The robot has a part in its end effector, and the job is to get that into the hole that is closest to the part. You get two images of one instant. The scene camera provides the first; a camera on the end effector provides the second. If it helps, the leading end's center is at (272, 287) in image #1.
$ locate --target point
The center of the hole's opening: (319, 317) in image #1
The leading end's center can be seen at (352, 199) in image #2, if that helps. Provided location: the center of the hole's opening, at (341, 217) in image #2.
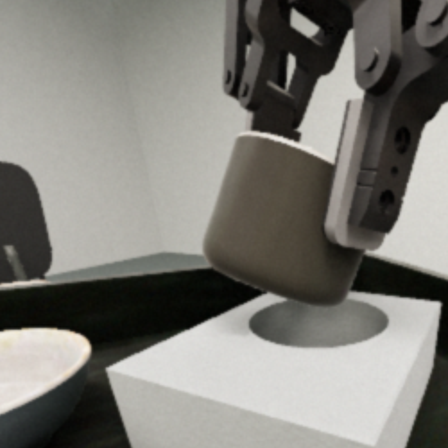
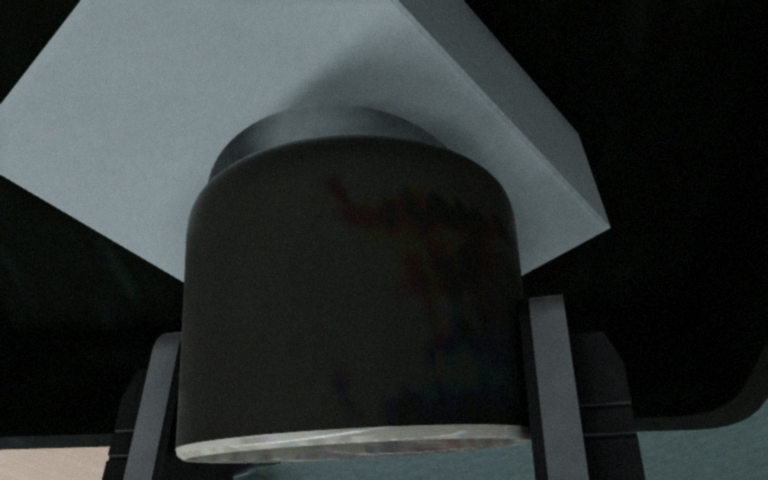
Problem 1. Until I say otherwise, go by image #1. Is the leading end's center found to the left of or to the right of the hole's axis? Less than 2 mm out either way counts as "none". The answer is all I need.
Left
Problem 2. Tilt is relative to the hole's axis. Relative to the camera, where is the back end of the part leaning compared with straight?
Away from the camera
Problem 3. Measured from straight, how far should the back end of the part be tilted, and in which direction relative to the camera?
11°, toward the camera
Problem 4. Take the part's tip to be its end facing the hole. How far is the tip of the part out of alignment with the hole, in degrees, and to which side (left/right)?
23 degrees, left
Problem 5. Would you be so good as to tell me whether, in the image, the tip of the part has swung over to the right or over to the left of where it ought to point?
It has swung 23° over to the left.
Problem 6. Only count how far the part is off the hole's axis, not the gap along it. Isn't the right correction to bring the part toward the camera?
No
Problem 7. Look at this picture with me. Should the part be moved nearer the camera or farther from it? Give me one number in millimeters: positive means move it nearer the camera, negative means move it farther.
-2 mm
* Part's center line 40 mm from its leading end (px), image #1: (307, 185)
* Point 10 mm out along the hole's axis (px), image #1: (319, 294)
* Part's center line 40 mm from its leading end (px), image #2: (361, 424)
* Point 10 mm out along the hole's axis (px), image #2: (338, 250)
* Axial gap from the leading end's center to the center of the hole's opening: 14 mm
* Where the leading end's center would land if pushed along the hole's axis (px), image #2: (355, 151)
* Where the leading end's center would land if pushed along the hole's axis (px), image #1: (275, 321)
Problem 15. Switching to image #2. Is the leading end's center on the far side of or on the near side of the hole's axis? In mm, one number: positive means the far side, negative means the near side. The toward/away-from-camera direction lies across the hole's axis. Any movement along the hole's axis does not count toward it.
-18
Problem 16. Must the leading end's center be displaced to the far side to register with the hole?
Yes
